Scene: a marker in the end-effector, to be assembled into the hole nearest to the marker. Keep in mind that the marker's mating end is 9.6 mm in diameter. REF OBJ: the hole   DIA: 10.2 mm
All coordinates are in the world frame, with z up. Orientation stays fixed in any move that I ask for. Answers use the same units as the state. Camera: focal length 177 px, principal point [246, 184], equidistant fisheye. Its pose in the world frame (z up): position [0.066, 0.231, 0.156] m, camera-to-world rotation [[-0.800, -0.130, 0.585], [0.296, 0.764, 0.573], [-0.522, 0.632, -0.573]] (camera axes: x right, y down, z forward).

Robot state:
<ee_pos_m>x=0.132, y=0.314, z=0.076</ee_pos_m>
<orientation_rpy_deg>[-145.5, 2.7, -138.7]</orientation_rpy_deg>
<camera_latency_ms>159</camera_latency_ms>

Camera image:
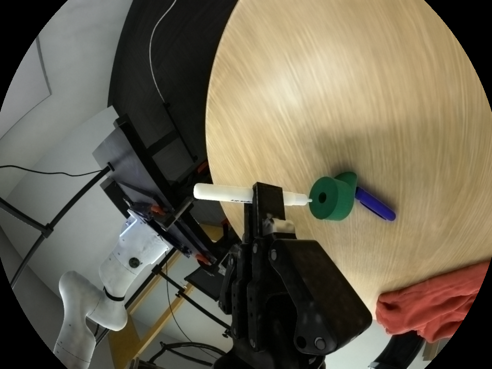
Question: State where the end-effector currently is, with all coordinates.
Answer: x=0.132, y=0.314, z=0.076
